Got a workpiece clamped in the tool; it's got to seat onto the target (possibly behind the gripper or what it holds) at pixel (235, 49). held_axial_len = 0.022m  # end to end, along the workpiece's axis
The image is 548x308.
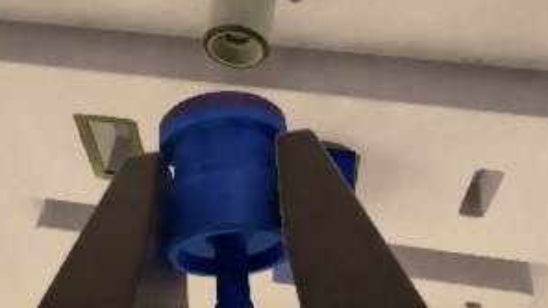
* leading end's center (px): x=222, y=122
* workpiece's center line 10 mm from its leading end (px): x=227, y=205
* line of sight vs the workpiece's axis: 60.2°
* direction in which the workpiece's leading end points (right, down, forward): [-0.06, -0.75, 0.66]
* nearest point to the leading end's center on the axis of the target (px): x=222, y=120
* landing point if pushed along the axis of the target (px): x=234, y=52

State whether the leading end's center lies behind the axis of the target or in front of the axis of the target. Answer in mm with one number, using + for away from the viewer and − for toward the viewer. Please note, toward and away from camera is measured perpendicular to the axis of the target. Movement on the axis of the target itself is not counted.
0.6

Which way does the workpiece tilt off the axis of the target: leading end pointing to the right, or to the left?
left

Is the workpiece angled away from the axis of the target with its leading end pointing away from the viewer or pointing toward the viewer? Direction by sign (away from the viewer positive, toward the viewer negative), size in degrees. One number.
-0.1
